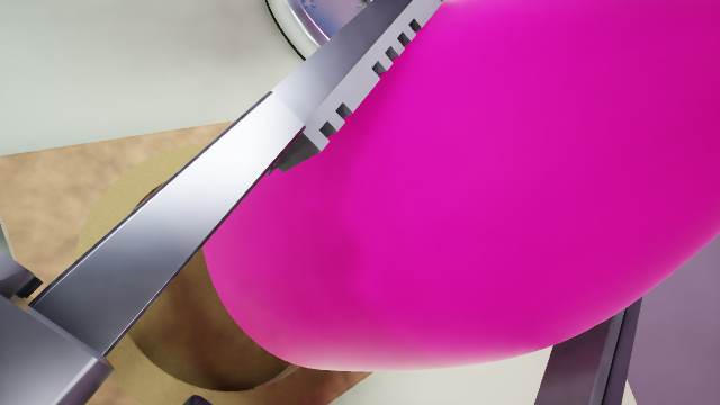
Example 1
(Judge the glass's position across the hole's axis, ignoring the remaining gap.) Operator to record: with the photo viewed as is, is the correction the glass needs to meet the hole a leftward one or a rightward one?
Leftward
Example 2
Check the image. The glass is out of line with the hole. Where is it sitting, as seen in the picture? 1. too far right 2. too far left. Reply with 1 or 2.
1
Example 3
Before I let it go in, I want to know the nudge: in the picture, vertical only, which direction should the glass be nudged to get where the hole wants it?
Down
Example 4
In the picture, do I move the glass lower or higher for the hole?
Move it lower in the picture.
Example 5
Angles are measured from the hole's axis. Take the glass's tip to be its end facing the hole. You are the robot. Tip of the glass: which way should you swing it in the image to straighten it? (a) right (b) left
a
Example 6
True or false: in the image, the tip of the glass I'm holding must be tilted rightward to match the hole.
True
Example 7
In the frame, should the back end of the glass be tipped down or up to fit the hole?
up
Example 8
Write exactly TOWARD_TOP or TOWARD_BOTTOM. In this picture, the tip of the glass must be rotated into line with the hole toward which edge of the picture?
TOWARD_BOTTOM
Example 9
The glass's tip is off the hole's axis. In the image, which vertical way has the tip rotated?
Up
